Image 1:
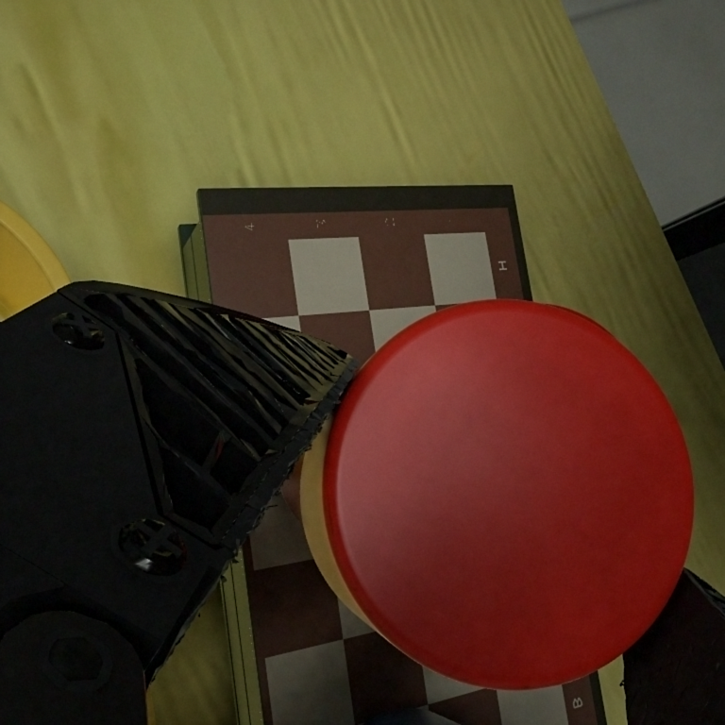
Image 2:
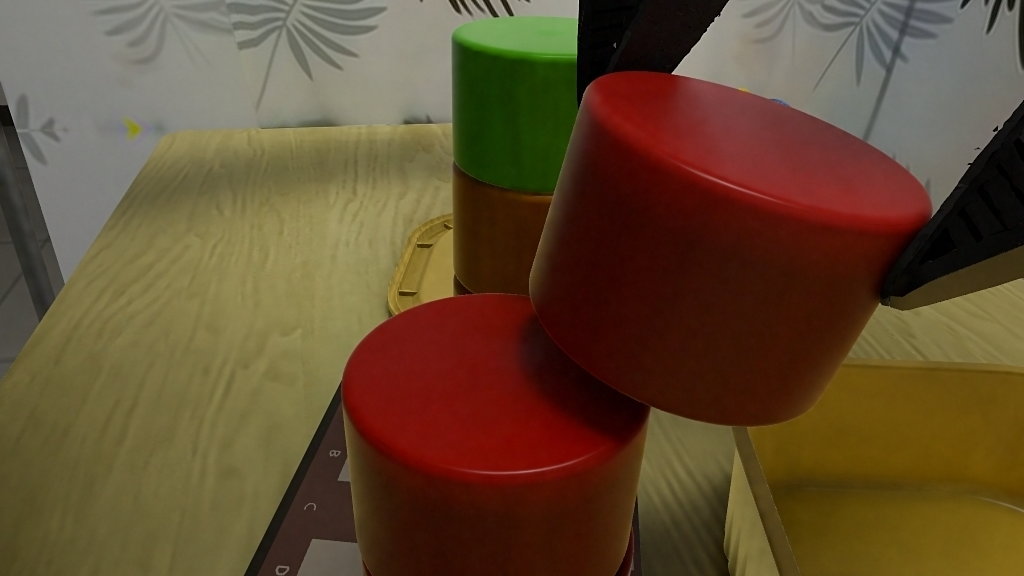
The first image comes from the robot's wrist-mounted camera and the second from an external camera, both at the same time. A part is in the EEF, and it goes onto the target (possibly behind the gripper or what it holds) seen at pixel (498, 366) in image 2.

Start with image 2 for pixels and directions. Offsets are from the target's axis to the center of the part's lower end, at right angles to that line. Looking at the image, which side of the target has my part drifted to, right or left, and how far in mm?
Right, 30 mm
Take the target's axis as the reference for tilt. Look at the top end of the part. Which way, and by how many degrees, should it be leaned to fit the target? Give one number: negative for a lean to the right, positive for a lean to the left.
+12°
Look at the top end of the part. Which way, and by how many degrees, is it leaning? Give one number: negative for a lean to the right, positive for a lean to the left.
-12°
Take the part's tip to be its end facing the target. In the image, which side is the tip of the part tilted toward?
Left
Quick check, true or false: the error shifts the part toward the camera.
False
